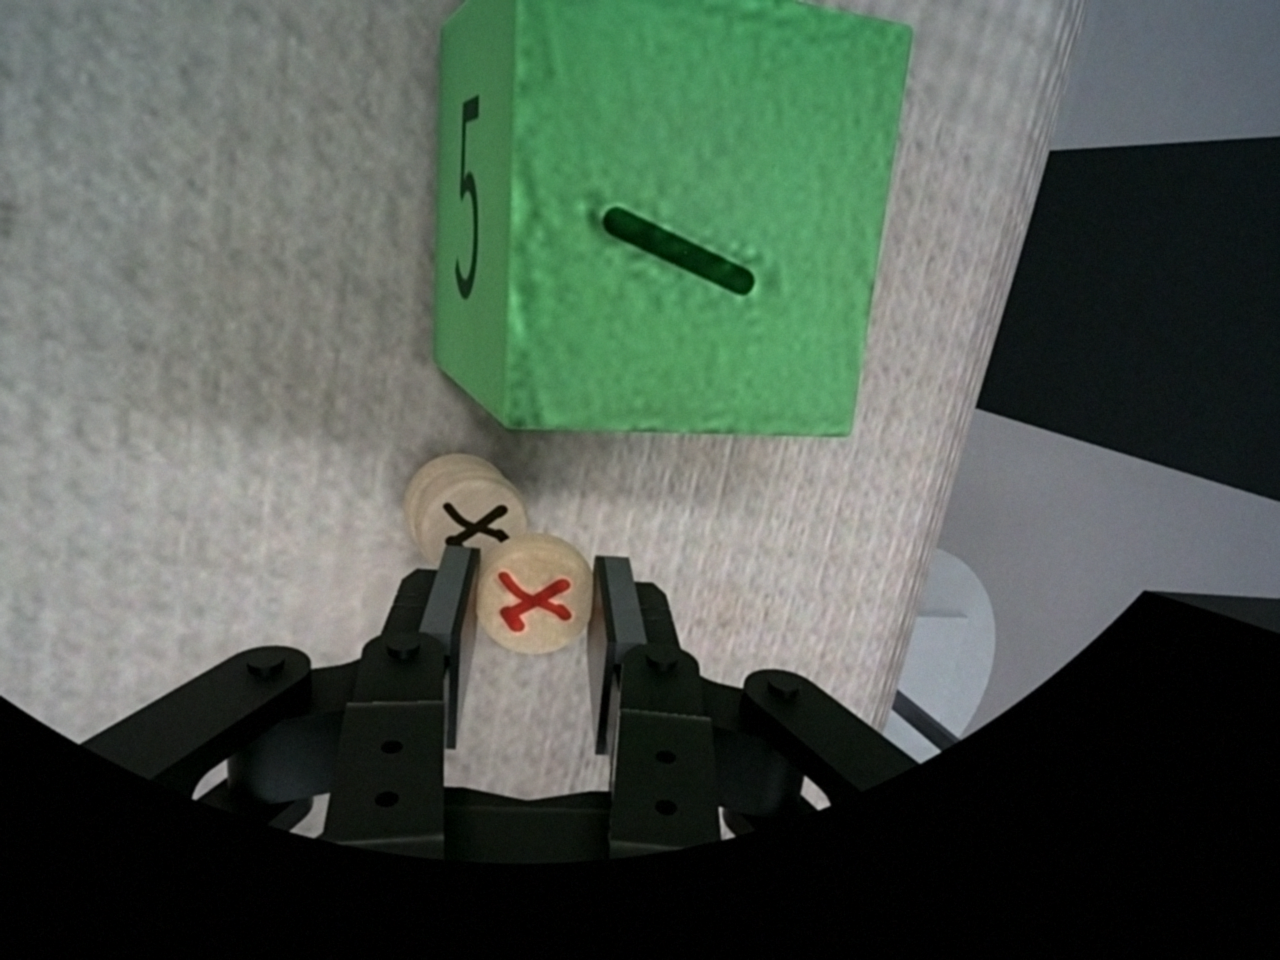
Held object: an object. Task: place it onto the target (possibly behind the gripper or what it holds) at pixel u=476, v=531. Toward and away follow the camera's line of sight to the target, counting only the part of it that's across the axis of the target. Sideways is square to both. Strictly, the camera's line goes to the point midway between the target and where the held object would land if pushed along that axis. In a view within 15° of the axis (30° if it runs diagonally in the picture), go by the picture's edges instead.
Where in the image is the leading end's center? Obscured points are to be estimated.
(535, 582)

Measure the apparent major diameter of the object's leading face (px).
113

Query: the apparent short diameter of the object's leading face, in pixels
101

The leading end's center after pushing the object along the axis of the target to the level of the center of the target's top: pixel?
(520, 558)

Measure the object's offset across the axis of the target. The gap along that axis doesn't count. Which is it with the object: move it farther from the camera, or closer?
Move it closer to the camera, 11.1 mm.

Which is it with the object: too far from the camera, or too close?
Too far from the camera, 11.1 mm.

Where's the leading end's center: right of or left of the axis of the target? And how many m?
0.0052 m right

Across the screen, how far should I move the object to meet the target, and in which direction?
5.2 mm to the left

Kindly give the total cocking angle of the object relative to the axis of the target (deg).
15.8
